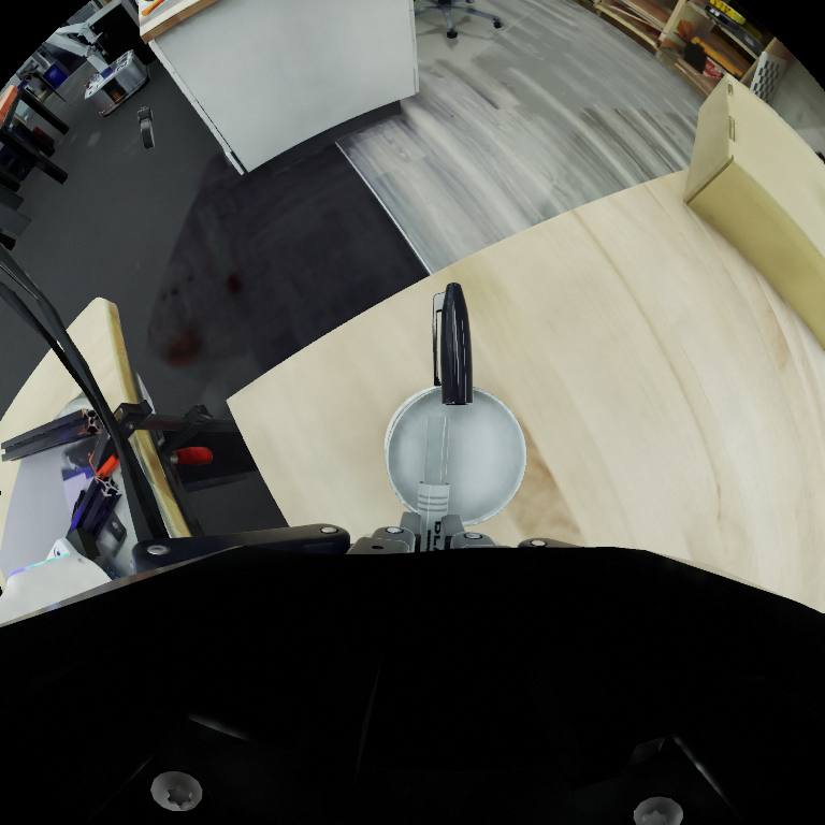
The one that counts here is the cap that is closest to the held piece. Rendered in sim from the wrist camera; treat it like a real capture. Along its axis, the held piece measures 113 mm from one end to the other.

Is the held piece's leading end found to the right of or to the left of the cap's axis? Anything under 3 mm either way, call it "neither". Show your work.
Leading end at [438, 416], cap at [457, 404]
Gap along the axis ≈ 5.1 mm
Pushed straight in, it lands at [438, 404]
Its miss has a component of 19.1 px to the left
Scale that way ≈ 2.49 px/mm
Offset = 19.1 / 2.49 = 7.7 mm
Final answer: left
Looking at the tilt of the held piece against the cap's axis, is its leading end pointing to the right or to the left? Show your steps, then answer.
Leading end at [438, 416]
50 mm back along its center line: [430, 539]
If it were straight, that would be at [439, 538]
The difference has a component of 8.5 px to the left
At about 2.45 px/mm, that's 8.5 / 2.45 = 3.5 mm
Its back end leans asin(3.5 / 50) = 4° that way, so its leading end points to the right
Final answer: right
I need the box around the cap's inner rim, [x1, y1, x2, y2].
[444, 403, 470, 405]
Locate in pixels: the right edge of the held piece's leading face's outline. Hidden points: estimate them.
[449, 417]
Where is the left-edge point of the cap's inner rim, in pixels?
[444, 404]
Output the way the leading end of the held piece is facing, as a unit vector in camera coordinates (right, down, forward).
[0.06, -1.00, 0.06]
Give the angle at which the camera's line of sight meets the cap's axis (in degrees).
86°
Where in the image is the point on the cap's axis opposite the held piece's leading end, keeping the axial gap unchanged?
[457, 416]
